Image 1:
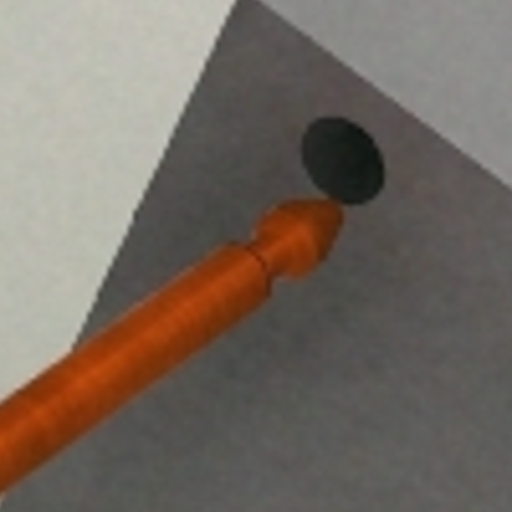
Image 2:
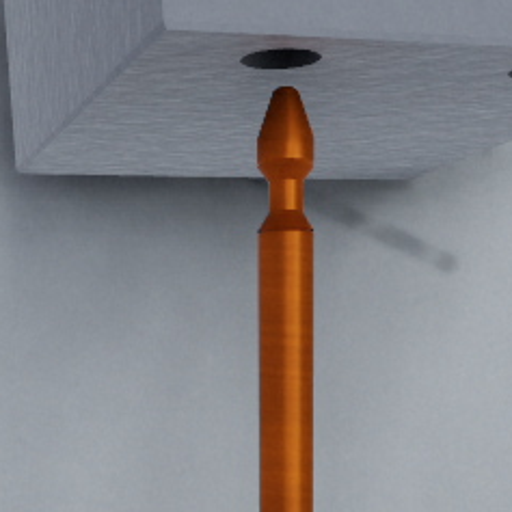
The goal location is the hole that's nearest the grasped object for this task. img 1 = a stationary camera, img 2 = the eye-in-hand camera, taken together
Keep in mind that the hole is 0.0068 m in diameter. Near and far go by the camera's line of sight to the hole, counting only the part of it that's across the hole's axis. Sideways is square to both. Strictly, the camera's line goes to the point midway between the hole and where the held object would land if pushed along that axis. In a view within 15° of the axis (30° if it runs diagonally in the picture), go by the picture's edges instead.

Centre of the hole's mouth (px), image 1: (342, 160)
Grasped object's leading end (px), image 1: (333, 210)
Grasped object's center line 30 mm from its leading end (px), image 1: (84, 388)
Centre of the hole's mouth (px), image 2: (280, 59)
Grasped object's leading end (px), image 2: (285, 88)
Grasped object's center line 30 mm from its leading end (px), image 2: (285, 447)
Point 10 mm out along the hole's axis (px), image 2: (284, 188)
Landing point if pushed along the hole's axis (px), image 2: (285, 68)
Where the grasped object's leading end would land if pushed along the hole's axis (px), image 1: (345, 201)
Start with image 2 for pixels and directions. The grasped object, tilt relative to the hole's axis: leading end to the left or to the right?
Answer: Right
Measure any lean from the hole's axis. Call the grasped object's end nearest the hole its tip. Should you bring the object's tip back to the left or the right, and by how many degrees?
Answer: The left, 2°
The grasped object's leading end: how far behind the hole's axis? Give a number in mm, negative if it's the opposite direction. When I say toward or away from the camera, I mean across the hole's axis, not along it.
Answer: 3.1
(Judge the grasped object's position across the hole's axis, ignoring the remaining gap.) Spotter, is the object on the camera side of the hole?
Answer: No
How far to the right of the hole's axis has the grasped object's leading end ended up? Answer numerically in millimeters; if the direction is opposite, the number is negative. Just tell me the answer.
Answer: 0.3
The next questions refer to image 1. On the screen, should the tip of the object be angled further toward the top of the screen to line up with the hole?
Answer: Yes
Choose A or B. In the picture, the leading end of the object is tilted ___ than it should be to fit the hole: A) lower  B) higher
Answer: A
